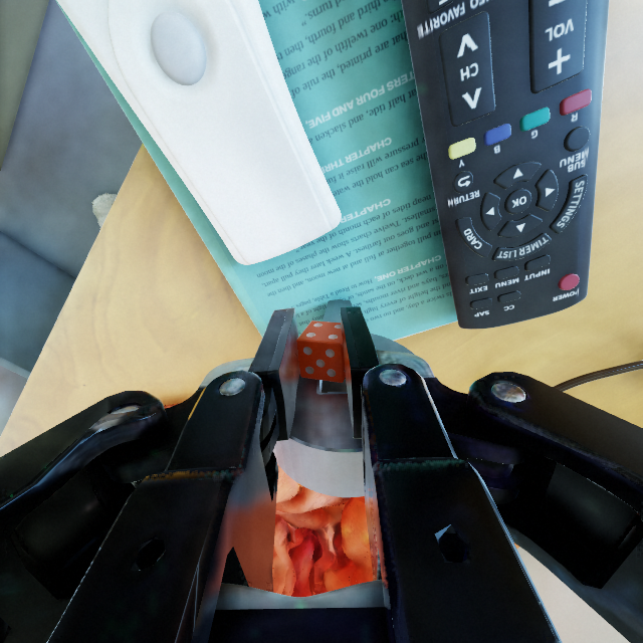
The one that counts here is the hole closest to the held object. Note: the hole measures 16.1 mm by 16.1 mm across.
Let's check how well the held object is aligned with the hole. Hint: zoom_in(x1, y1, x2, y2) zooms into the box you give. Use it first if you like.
zoom_in(260, 300, 400, 440)
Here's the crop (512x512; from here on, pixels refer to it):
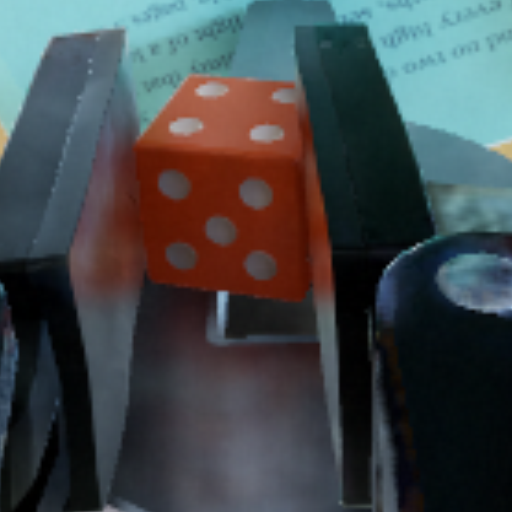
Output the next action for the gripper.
Tilt the held object's rear end 5° toward the camera, pivoting on its leading end. Twist it 16° counterclockwise, as seen from its rear end. Shift the held object 5.4 mm right and 2.6 mm toward the camera. Then slide it straight in.
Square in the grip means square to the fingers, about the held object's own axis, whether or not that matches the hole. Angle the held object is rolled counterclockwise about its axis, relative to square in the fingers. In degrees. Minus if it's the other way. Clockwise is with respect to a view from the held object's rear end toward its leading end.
-18
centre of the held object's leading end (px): (246, 249)
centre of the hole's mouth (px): (305, 273)
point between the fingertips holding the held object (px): (220, 123)
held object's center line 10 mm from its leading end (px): (240, 157)
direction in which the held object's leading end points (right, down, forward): [0.07, 0.90, 0.42]
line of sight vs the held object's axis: 56°
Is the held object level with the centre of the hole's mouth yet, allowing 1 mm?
yes
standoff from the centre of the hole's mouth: 1.0 mm
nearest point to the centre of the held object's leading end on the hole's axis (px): (305, 265)
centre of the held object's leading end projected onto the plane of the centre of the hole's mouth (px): (247, 257)
